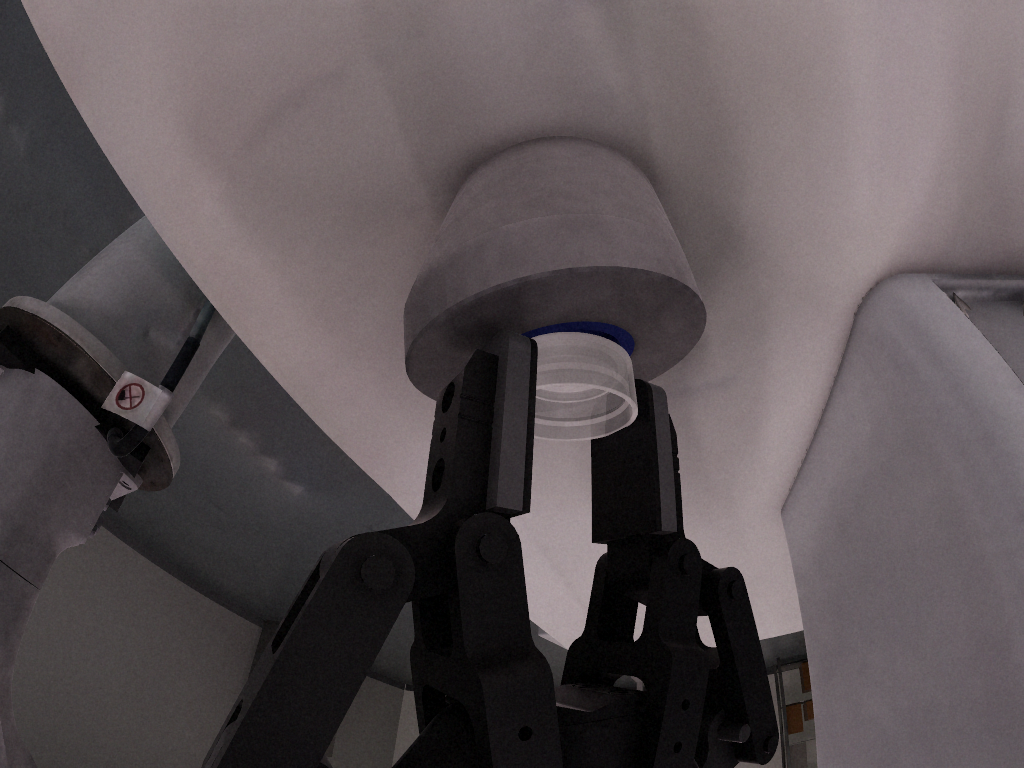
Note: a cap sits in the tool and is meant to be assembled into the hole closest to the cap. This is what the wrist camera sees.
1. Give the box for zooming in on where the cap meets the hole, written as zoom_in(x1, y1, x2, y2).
zoom_in(430, 240, 700, 510)
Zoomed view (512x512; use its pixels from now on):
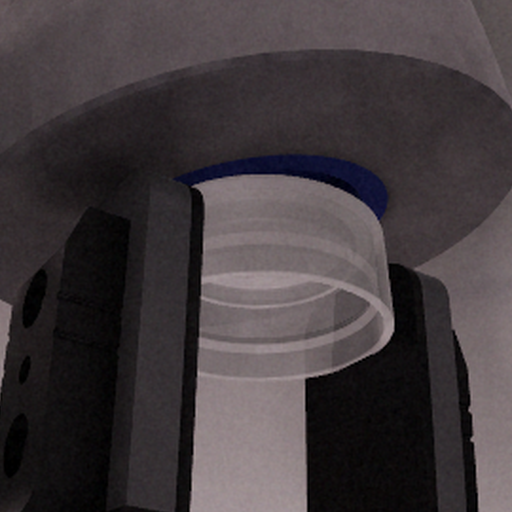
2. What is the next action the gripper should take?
Swing the cap's tail end 9° right and 6° to the far side, pivoting on its leading end. Move the cap 1 mm left and 7 mm to the far side. Then push it straight in.
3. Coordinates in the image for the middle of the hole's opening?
(246, 229)
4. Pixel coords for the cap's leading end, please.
(259, 240)
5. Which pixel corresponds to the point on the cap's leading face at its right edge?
(382, 233)
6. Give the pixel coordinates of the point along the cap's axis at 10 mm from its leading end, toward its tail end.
(260, 311)
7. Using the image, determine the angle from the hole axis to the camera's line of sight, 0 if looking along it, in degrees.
66°
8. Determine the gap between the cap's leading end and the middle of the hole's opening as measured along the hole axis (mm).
5 mm
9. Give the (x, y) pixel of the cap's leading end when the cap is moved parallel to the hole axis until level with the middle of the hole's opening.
(252, 205)
